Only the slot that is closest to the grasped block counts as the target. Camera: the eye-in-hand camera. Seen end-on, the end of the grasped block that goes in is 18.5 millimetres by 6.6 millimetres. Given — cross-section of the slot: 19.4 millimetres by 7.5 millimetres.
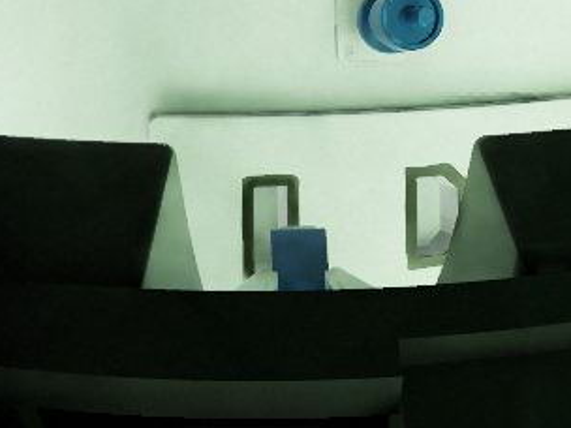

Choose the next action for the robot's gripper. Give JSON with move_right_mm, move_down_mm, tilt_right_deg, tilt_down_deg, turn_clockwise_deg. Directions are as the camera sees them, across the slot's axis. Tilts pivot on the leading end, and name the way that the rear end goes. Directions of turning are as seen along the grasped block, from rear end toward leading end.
{"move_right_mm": 0.0, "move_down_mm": -3.9, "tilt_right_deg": 12, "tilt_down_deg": 0, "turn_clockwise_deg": 1}
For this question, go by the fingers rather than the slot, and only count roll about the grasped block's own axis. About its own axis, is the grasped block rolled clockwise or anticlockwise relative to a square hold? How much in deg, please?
1 degree anticlockwise
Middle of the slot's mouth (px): (271, 230)
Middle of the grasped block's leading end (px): (298, 272)
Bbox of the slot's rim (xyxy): [253, 185, 289, 274]
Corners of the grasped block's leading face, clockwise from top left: (279, 226), (315, 225), (318, 318), (282, 319)
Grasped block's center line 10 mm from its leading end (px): (299, 285)
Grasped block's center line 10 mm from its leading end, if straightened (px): (312, 285)
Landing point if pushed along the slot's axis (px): (271, 248)
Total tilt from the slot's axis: 12 degrees
